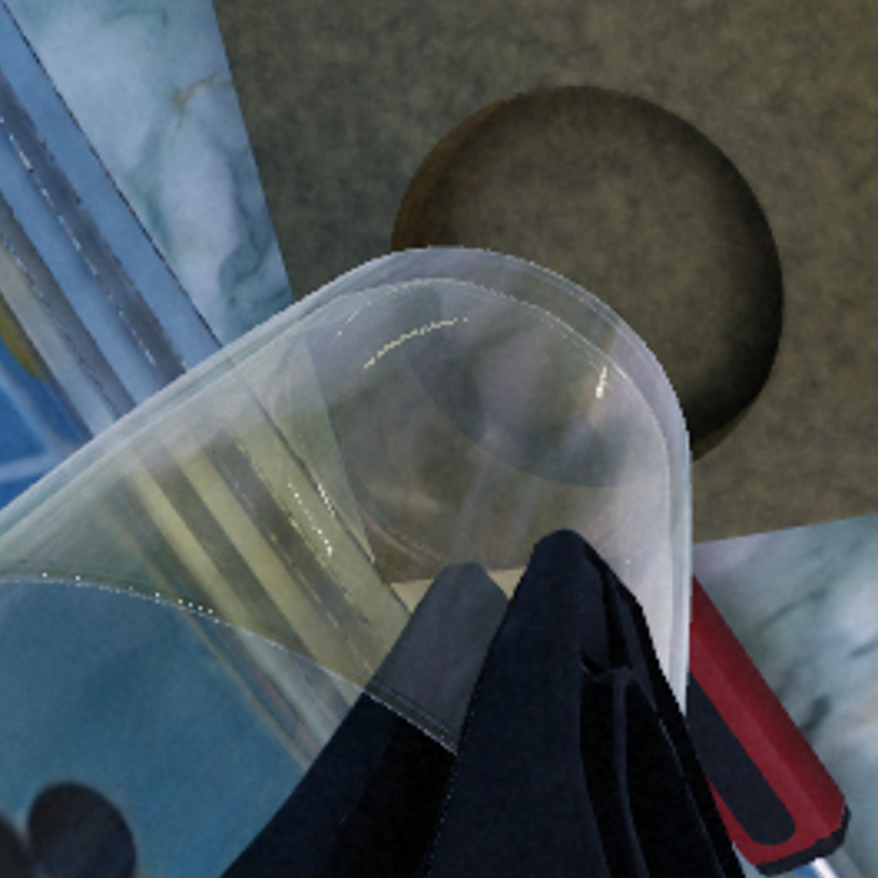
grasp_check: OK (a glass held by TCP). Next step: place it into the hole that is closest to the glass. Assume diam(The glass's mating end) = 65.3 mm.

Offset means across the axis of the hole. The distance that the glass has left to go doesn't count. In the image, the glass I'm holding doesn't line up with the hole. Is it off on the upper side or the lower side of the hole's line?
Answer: lower

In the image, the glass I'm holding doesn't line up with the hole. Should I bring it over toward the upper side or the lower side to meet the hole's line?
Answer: upper

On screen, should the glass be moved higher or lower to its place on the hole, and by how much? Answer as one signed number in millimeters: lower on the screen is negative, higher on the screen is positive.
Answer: +14 mm

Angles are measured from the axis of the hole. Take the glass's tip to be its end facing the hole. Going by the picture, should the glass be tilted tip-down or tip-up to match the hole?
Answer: tip-down

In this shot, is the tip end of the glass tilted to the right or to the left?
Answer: It's tilted to the left.

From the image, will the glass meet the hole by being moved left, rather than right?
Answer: No

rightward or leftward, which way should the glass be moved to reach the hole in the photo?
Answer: rightward

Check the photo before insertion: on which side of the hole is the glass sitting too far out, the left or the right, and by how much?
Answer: The left, 5 mm
